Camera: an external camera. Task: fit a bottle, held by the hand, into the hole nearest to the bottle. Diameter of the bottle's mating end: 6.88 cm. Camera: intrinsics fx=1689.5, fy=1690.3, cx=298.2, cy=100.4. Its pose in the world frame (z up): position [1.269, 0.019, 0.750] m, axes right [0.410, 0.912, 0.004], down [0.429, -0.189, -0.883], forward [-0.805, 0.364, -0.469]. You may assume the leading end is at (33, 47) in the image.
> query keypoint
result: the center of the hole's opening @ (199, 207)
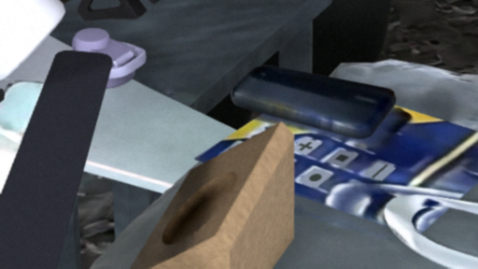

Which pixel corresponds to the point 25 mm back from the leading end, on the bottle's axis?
(5, 21)
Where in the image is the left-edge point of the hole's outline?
(163, 243)
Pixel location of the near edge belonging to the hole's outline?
(209, 218)
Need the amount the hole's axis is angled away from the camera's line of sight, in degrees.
73.1°
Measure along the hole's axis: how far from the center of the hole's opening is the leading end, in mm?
164.9 mm
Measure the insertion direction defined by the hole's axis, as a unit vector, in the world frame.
[0.34, 0.56, -0.75]
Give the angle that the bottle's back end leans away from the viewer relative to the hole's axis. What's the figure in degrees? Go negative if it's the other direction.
5.5
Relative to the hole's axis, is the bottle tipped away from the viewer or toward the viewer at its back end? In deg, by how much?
away, 5.5°
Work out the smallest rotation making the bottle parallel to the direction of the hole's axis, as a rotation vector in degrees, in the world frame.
[-3, 5, 2]
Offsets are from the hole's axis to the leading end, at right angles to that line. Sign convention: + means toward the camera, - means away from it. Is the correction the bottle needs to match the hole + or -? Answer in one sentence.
The correction is -.
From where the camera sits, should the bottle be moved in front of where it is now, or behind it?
behind
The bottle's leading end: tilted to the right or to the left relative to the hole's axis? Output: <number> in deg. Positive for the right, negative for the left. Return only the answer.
2.8
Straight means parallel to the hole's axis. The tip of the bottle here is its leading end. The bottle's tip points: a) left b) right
b
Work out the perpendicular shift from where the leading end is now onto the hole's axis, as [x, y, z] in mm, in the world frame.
[-17.0, 6.4, -2.9]
